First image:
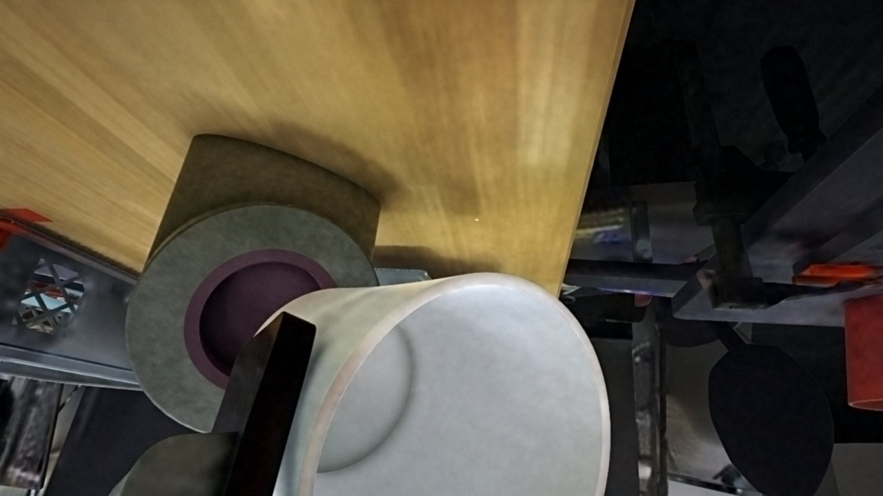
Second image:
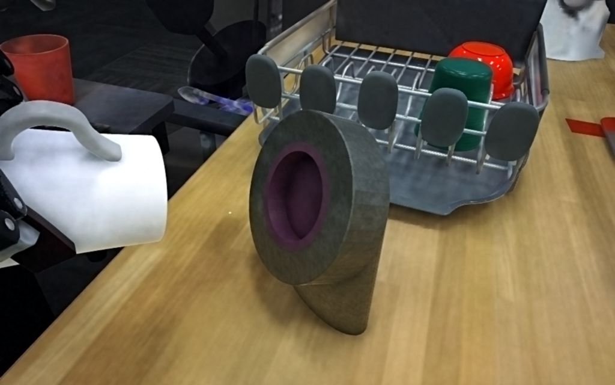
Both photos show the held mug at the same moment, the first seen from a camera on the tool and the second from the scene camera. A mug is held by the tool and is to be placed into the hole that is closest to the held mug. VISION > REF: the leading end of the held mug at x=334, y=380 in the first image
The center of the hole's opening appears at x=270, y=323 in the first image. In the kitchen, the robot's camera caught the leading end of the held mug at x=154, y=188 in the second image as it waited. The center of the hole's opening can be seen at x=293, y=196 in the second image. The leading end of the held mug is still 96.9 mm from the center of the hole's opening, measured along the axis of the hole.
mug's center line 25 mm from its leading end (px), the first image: x=364, y=396
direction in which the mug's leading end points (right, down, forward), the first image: [-0.55, 0.06, 0.84]
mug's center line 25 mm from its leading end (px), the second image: x=109, y=191
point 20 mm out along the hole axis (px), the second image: x=269, y=193
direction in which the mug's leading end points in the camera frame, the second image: [0.85, -0.07, 0.52]
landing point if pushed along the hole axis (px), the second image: x=286, y=201
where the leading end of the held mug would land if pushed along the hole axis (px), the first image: x=284, y=311
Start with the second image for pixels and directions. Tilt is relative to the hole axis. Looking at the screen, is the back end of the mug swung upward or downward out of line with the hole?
downward
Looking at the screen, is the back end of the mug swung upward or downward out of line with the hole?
downward
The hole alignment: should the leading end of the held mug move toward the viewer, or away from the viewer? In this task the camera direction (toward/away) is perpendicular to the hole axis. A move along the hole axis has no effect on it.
toward
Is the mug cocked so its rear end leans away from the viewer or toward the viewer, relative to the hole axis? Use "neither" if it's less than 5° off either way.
away
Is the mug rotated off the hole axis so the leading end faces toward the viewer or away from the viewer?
toward
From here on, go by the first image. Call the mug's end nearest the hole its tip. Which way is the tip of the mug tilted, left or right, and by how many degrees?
Left, 5 degrees
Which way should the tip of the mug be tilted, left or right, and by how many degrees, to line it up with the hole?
Right, 5 degrees
